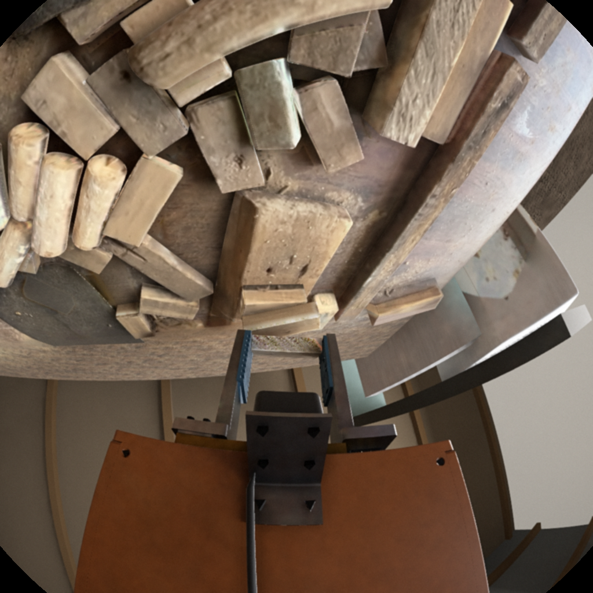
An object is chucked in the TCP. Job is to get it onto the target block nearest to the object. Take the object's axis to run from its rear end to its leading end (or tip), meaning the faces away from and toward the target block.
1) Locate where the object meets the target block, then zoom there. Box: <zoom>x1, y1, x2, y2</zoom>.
<zoom>210, 280, 360, 430</zoom>
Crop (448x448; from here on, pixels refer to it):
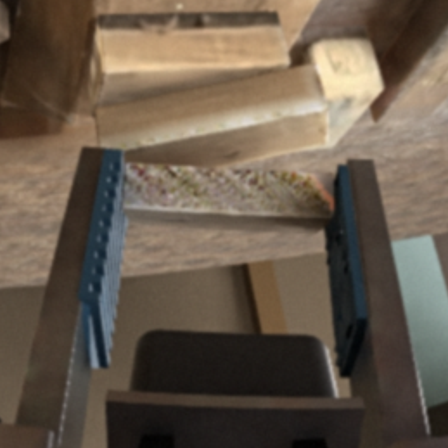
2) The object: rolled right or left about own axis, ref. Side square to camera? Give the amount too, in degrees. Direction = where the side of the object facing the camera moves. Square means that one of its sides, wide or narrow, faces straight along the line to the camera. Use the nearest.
left, 0.1 degrees
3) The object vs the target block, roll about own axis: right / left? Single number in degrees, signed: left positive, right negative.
-7.5
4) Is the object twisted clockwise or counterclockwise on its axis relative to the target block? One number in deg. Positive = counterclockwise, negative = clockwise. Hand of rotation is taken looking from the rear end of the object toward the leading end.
-7.5
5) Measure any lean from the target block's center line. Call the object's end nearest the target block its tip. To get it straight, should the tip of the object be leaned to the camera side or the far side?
Lean it 8.7° to the far side.
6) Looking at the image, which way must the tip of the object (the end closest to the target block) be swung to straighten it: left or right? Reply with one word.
left
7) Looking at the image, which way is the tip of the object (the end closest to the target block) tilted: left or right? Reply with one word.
right
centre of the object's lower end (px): x=225, y=178
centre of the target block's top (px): x=219, y=151
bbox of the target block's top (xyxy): [99, 105, 330, 189]
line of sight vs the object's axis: 77.9 degrees
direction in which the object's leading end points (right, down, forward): [0.04, -0.93, 0.37]
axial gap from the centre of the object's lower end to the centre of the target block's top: 7.5 mm
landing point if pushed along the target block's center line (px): x=219, y=149
